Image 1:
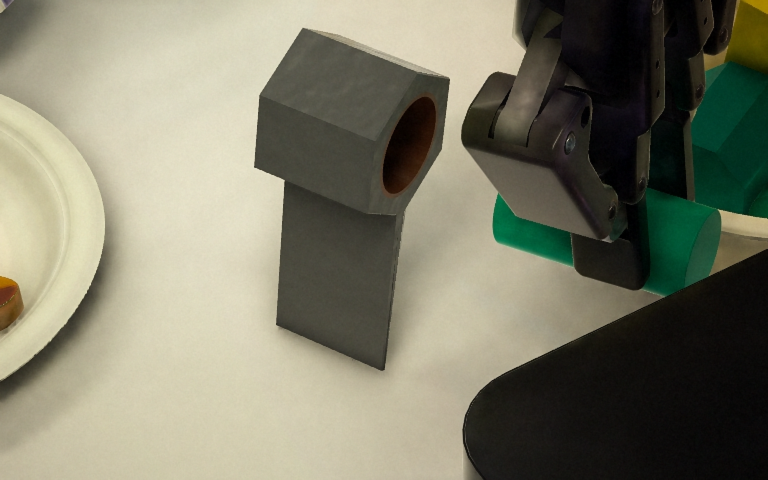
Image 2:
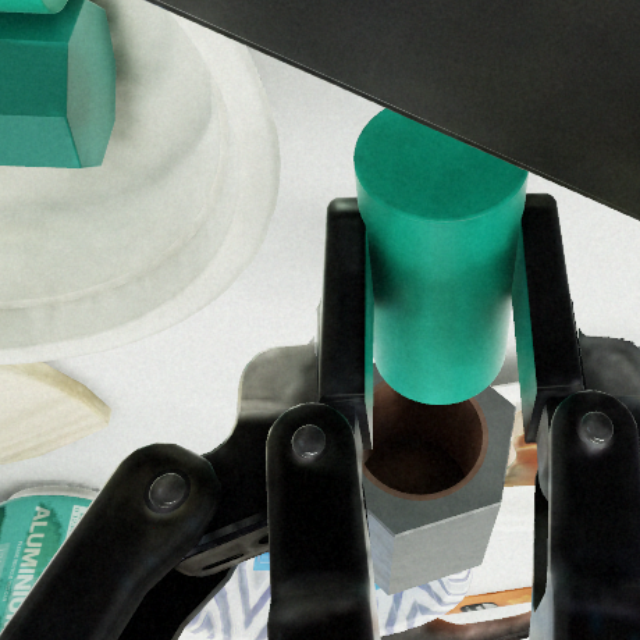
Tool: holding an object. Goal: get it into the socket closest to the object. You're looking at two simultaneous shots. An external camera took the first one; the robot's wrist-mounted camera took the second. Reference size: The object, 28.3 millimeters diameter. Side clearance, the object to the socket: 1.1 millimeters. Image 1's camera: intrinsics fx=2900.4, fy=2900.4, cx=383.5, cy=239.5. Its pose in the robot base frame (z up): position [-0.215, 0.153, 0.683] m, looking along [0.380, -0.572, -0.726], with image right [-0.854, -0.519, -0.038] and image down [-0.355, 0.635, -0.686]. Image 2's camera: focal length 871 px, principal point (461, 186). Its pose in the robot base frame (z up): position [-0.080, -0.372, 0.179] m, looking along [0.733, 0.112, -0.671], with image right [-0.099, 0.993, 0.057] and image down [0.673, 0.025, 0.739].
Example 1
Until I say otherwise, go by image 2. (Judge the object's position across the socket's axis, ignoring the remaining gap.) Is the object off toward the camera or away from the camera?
away from the camera
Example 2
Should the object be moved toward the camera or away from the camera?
toward the camera
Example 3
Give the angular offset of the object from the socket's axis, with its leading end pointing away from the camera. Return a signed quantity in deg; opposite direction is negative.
2.1
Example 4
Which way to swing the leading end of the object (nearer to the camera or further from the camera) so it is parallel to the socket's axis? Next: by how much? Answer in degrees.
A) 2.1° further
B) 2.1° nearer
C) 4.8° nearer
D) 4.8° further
B
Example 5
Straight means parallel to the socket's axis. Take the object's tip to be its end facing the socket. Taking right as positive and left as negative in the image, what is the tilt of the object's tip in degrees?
4.0°
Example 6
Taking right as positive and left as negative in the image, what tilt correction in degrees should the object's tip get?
-4.0°
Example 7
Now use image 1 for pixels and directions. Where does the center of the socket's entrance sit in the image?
(409, 145)
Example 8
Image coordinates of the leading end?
(512, 197)
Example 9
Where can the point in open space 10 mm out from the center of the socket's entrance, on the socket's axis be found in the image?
(438, 157)
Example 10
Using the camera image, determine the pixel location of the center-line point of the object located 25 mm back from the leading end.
(591, 221)
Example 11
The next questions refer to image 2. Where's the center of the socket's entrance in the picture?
(419, 432)
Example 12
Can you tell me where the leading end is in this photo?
(439, 344)
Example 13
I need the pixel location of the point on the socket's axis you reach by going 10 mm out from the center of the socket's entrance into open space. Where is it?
(422, 412)
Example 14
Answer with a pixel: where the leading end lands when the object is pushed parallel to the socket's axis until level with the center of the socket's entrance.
(427, 425)
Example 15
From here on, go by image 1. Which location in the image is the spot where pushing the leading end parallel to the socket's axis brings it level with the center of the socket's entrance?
(406, 154)
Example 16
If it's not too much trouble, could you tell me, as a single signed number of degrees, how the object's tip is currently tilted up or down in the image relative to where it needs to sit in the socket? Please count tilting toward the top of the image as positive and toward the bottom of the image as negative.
-4.2°
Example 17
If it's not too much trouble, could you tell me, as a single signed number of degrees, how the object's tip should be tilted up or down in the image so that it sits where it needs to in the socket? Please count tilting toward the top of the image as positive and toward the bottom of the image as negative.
+4.2°
